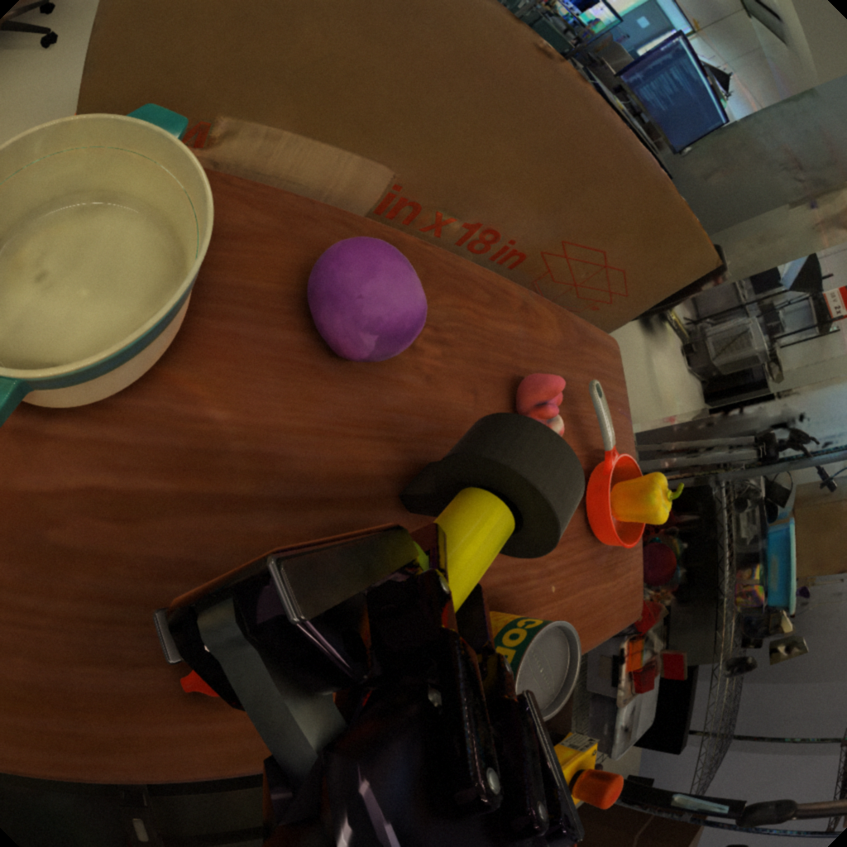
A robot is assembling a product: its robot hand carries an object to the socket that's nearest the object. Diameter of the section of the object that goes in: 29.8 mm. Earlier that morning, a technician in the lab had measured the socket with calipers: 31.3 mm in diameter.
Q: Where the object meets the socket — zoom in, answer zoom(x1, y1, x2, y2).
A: zoom(440, 430, 600, 590)
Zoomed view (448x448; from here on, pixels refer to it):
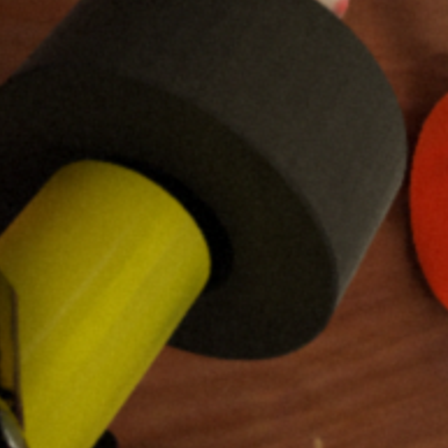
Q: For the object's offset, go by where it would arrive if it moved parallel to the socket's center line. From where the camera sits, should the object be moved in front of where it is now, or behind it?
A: behind
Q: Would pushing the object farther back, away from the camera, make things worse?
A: No
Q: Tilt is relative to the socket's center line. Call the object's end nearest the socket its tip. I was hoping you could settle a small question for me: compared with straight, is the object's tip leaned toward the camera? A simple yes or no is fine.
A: No
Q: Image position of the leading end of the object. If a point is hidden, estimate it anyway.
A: x=127, y=232
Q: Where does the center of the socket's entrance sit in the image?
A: x=147, y=227
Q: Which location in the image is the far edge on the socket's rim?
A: x=118, y=266
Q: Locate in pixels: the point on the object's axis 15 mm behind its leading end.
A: x=77, y=297
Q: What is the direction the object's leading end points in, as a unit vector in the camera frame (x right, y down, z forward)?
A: [0.58, -0.52, 0.63]
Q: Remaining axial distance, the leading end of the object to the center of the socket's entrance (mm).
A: 5 mm
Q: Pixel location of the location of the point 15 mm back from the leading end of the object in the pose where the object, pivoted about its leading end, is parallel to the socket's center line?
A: x=76, y=300
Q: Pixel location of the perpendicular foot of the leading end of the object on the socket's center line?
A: x=132, y=249
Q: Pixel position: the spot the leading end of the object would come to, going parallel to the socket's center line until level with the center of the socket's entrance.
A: x=143, y=210
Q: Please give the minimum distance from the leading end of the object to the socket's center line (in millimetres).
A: 4
